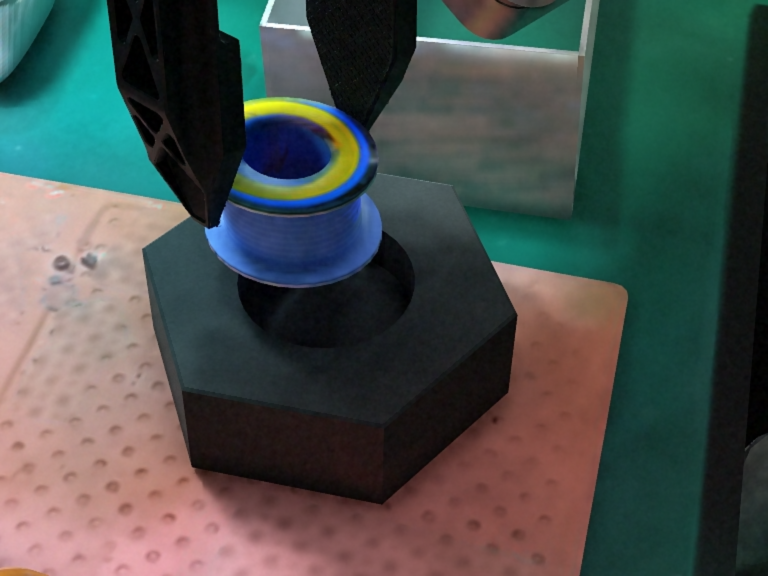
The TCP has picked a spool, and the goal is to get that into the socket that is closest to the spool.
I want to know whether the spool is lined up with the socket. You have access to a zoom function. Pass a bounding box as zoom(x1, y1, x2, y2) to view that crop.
zoom(50, 60, 500, 510)
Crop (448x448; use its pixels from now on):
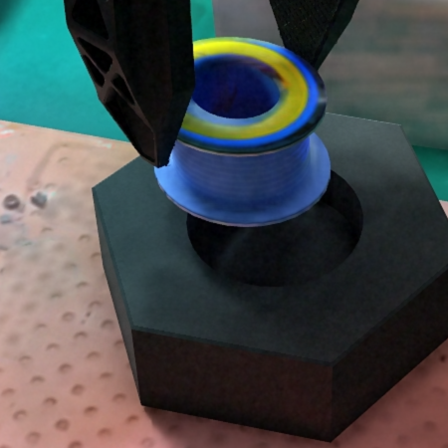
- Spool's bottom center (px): (242, 166)
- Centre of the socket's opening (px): (275, 218)
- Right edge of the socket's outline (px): (365, 216)
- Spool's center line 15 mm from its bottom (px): (245, 117)
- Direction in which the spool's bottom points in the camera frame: [-0.09, 0.74, 0.66]
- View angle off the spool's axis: 50.6°
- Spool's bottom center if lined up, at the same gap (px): (274, 180)
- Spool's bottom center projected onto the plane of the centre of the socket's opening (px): (244, 205)

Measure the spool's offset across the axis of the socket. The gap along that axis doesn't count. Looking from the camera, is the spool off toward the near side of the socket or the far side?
Far side

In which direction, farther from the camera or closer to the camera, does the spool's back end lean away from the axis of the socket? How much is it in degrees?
5.1° farther

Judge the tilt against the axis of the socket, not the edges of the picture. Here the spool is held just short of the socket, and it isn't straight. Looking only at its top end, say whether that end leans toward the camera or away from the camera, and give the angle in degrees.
Away from the camera, 5.1°

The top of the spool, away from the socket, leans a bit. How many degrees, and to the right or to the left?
4.6° to the right

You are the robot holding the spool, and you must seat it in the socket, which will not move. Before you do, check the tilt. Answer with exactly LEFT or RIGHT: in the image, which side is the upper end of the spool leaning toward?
RIGHT
